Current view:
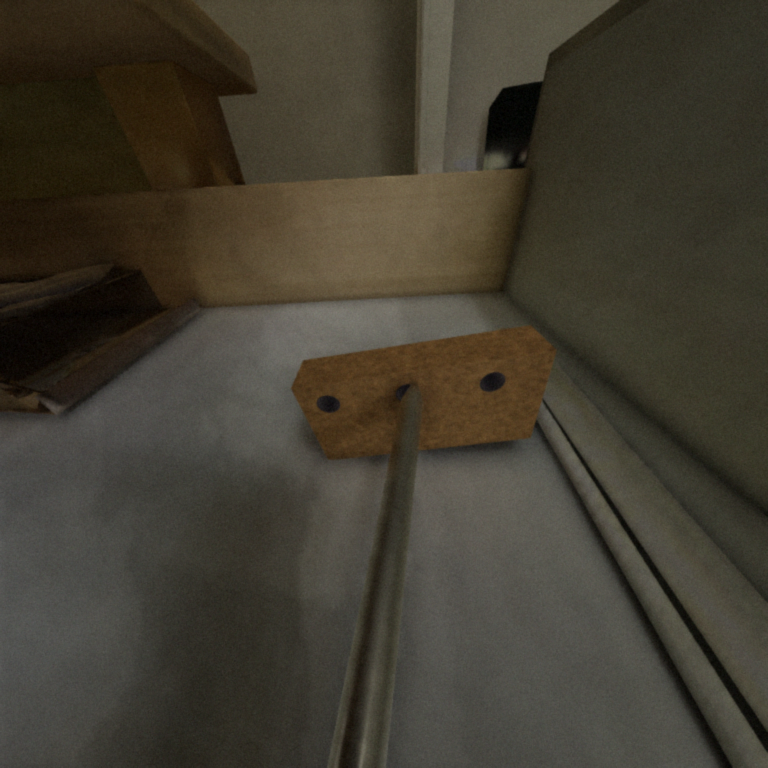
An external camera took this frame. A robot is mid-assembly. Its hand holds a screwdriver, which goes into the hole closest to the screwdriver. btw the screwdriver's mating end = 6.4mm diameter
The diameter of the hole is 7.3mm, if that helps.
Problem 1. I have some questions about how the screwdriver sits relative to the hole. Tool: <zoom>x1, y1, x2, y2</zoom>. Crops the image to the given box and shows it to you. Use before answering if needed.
<zoom>350, 340, 490, 480</zoom>
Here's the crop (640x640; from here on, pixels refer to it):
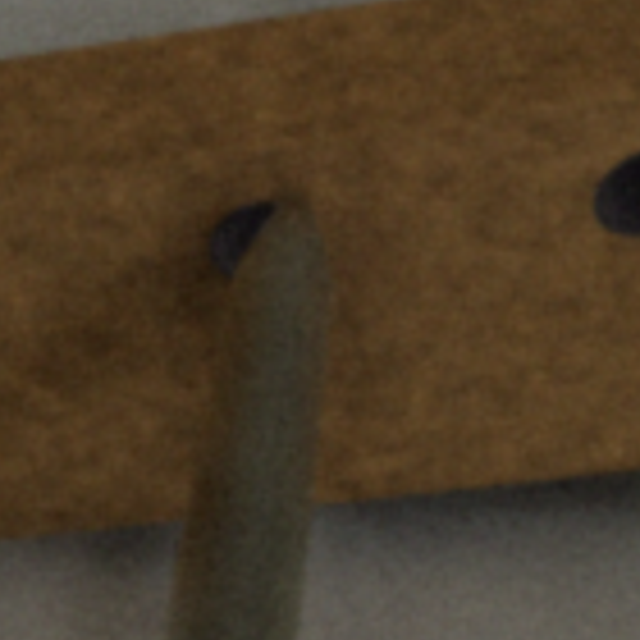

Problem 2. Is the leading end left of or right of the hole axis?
Right

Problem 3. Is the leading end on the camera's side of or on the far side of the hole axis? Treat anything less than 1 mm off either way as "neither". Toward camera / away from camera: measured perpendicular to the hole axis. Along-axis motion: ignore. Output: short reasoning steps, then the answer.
Leading end at (296, 202), hole at (264, 245)
Gap along the axis ≈ 1.6 mm
Pushed straight in, it lands at (293, 188)
Its miss has a component of 52.1 px towards the camera
Scale that way ≈ 10.8 px/mm
Offset = 52.1 / 10.8 = 4.8 mm
Answer: Camera's side

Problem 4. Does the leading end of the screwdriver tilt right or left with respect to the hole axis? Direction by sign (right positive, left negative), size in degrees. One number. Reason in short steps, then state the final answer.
Leading end at (296, 202)
20 mm back along its center line: (263, 430)
If it were straight, that would be at (334, 430)
The difference has a component of 70.2 px left
At about 18.21 px/mm, that's 70.2 / 18.21 = 3.9 mm
Its back end leans asin(3.9 / 20) = 11° that way, so its leading end points right
Answer: +11

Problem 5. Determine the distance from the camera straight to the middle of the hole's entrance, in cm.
8.4 cm

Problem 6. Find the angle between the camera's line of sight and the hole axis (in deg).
41

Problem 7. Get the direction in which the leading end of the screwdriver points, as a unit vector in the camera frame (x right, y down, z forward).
[0.18, -0.63, 0.75]

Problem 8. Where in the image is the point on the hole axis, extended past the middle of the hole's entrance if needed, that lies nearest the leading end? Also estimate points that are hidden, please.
(266, 260)
